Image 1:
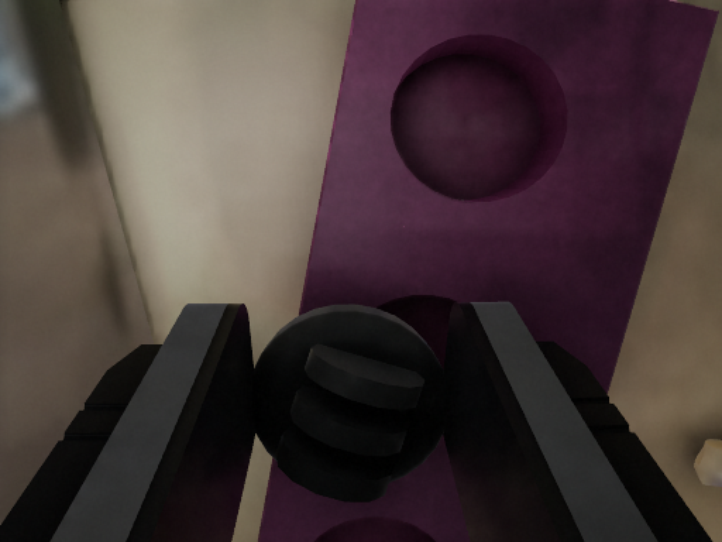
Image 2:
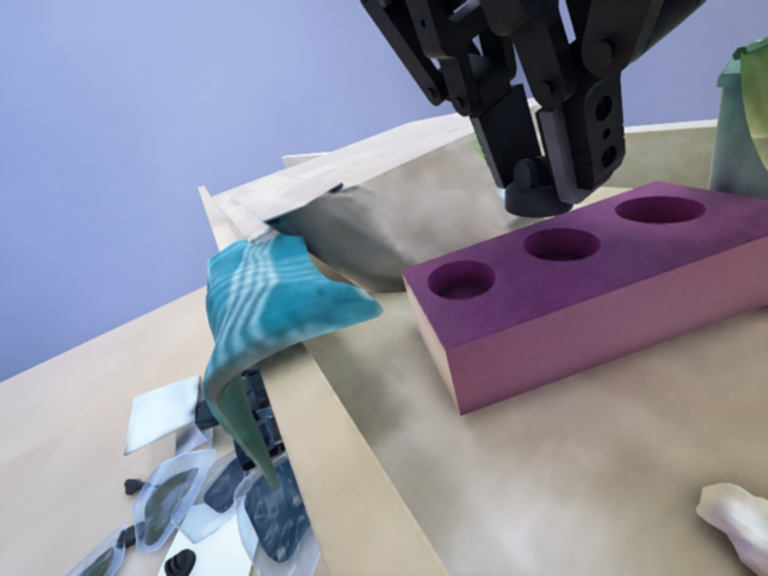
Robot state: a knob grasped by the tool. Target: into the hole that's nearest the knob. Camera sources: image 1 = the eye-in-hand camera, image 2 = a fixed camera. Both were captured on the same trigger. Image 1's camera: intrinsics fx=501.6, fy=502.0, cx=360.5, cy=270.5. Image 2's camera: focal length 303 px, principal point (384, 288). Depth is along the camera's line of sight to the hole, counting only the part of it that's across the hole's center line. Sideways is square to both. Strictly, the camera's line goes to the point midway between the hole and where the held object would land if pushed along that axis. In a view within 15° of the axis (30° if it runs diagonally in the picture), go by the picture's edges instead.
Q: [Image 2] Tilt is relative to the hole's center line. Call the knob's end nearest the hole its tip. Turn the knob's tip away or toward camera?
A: away
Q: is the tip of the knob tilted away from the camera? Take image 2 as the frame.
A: no
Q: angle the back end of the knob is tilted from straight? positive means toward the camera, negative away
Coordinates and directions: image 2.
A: -3.1°
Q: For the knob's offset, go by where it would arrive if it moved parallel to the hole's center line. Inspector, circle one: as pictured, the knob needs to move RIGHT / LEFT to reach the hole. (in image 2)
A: Right
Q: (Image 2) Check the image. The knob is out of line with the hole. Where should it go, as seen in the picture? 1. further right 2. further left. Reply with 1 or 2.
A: 1
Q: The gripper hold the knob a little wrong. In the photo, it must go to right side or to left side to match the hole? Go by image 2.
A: Right side
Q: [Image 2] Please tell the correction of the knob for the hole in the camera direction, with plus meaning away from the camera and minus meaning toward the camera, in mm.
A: -10.9 mm
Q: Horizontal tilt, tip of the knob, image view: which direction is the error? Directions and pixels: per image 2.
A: Left
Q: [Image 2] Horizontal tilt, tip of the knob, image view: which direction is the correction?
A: Right
